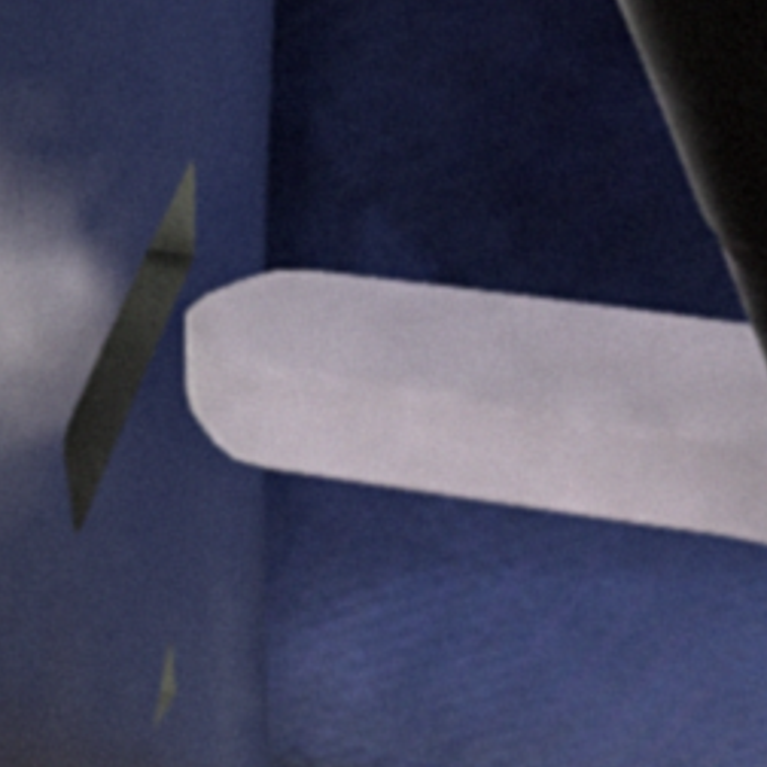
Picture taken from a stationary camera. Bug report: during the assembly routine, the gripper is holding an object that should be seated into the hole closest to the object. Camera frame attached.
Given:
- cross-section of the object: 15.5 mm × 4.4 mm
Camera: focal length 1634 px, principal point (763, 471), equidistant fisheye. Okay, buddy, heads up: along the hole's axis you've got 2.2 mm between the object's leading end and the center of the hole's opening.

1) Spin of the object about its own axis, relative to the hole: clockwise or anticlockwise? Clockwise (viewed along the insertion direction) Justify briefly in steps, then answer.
Across its leading end, its midline runs from (186, 301) to (187, 401)
Matched to the hole, that would run from (183, 308) to (190, 394)
So it's rolled about 11° clockwise
Answer: Clockwise
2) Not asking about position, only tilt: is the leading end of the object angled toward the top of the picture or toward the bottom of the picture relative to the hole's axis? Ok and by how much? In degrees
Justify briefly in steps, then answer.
Leading end at (186, 352)
20 mm back along its center line: (708, 422)
If it were straight, that would be at (704, 440)
The difference has a component of 19.2 px toward the top of the picture
At about 26.53 px/mm, that's 19.2 / 26.53 = 0.7 mm
Its back end leans asin(0.7 / 20) = 2° that way, so its leading end points toward the bottom of the picture
Answer: Down, 2°
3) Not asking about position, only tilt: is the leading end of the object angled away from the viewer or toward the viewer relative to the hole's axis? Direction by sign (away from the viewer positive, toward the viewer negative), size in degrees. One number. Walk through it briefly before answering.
Leading end at (186, 352)
20 mm back along its center line: (708, 422)
If it were straight, that would be at (704, 440)
The difference has a component of 0.8 px toward the viewer
At about 2.69 px/mm, that's 0.8 / 2.69 = 0.3 mm
Its back end leans asin(0.3 / 20) = 1° that way, so its leading end points away from the viewer
Answer: 1
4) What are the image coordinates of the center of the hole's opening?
(135, 336)
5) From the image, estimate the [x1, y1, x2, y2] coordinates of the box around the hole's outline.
[61, 154, 195, 543]
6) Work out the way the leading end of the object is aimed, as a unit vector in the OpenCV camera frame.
[-0.98, -0.13, -0.13]
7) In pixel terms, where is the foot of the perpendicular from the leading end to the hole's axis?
(190, 345)
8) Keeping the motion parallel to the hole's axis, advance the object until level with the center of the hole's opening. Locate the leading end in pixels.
(131, 343)
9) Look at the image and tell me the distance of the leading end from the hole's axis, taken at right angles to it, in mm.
0.5 mm
